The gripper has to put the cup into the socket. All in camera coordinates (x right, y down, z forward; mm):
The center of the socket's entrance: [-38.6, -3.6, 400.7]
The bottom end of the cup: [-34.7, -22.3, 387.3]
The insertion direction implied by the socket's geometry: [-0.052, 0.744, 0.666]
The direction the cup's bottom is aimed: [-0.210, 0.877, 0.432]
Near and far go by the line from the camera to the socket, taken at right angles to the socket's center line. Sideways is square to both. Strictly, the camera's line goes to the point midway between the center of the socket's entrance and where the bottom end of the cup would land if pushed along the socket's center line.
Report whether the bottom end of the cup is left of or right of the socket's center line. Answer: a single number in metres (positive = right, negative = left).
0.0028
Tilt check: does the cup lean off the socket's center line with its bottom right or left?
left
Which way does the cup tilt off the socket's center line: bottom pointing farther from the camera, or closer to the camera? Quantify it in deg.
closer, 15°
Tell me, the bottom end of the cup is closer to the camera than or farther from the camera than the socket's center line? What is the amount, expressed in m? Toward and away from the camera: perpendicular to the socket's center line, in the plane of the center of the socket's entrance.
farther, 0.0023 m
